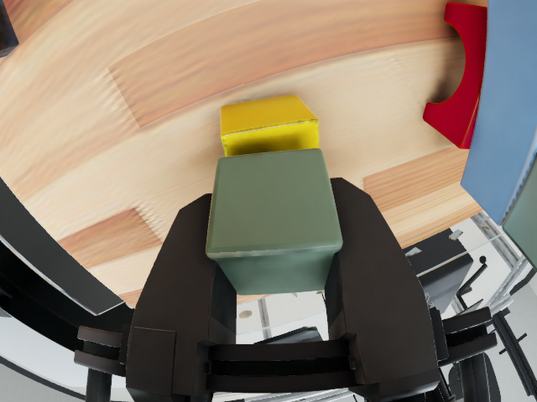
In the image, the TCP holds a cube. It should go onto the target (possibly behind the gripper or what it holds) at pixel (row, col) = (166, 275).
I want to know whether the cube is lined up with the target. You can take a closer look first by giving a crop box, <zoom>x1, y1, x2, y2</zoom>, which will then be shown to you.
<zoom>140, 70, 400, 330</zoom>
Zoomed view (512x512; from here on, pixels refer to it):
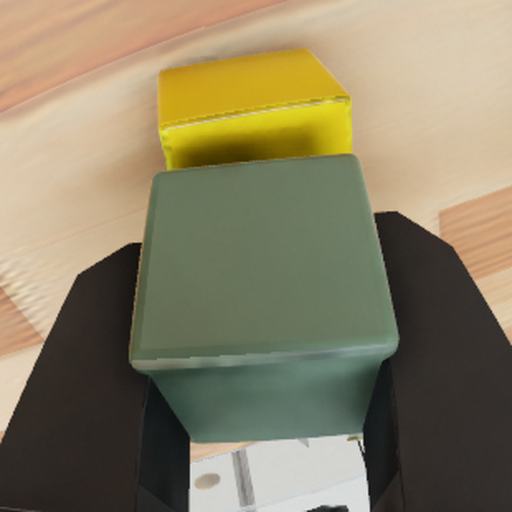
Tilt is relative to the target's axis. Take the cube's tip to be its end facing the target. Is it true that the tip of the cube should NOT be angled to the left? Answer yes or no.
no
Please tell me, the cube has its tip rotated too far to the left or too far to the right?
Too far to the right.
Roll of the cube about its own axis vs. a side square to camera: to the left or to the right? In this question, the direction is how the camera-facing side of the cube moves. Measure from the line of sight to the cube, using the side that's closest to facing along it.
Left
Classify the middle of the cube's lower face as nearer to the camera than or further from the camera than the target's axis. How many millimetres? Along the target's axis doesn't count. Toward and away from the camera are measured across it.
Further, 2.3 mm
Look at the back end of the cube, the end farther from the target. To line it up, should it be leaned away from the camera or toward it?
Toward it
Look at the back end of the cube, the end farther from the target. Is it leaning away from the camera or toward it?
Away
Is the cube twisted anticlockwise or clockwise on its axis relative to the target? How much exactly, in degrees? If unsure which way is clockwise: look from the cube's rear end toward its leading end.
Anticlockwise, 2 degrees
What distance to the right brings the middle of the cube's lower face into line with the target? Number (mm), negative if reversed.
2.1
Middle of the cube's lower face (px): (264, 227)
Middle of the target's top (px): (266, 190)
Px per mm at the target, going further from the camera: 5.2
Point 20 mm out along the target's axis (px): (293, 270)
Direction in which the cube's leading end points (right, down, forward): [-0.02, -0.80, 0.60]
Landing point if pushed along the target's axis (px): (257, 205)
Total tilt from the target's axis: 16 degrees
